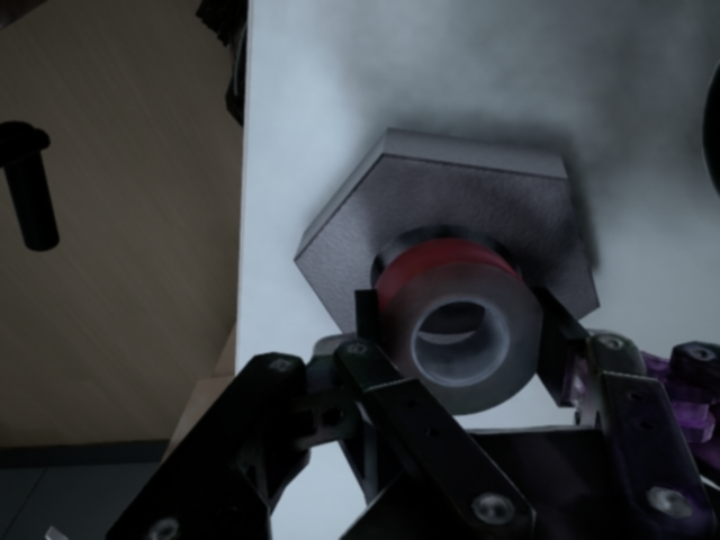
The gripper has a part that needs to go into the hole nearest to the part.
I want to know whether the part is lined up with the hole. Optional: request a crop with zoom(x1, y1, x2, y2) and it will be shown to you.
zoom(310, 120, 610, 420)
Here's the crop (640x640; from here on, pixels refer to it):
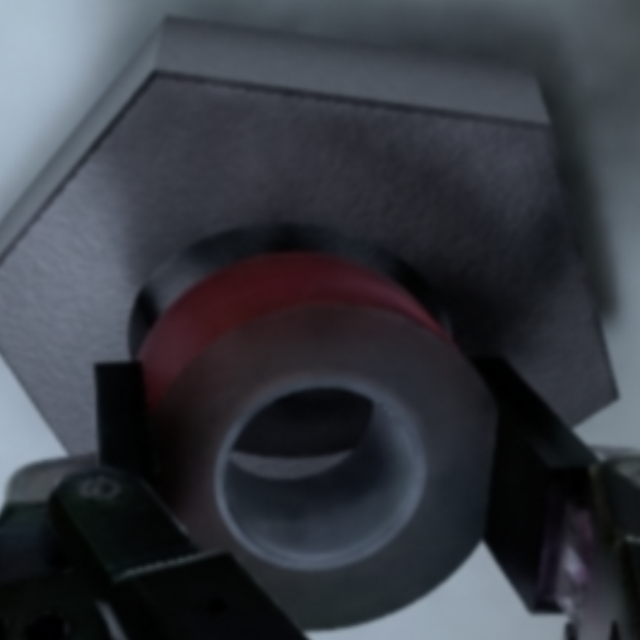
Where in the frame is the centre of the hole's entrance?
(286, 350)
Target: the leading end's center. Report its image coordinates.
(290, 403)
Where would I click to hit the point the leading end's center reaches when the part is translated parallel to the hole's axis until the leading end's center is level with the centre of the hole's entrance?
(291, 347)
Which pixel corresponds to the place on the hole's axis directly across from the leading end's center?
(285, 406)
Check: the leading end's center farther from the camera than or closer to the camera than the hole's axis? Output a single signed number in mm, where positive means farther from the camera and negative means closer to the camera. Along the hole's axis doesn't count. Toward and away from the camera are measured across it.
-0.6
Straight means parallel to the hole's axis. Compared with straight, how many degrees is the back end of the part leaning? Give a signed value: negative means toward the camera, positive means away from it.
-20°
